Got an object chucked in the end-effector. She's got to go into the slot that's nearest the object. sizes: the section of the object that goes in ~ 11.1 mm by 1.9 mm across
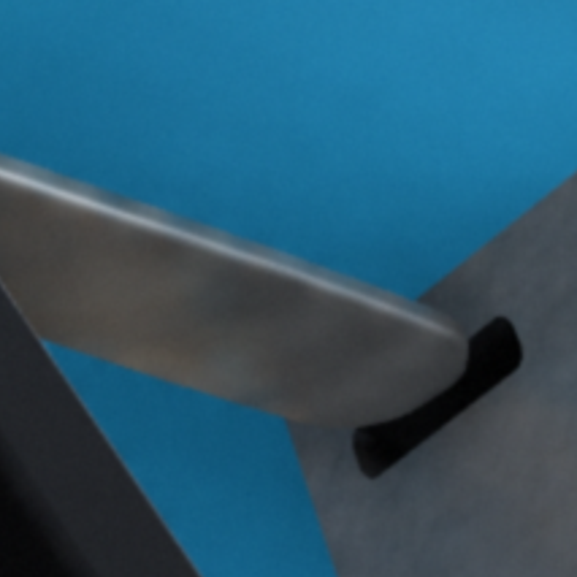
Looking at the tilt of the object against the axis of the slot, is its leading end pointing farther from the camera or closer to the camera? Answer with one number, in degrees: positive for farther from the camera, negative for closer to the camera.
+9
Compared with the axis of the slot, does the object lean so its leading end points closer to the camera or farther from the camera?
Farther
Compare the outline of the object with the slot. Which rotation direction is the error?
Clockwise
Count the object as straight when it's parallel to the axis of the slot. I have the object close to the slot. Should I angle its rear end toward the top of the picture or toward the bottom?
Top
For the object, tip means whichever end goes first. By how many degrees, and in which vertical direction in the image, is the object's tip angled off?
4° up
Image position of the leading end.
[431, 388]
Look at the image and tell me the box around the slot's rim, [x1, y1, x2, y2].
[352, 316, 521, 478]
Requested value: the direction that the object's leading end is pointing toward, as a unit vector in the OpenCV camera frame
[0.62, 0.31, 0.72]
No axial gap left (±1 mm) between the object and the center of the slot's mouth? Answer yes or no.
Yes
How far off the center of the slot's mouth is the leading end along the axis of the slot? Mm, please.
0.6 mm
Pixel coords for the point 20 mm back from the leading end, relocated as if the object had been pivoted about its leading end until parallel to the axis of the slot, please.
[203, 279]
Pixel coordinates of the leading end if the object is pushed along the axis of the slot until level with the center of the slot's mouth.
[437, 391]
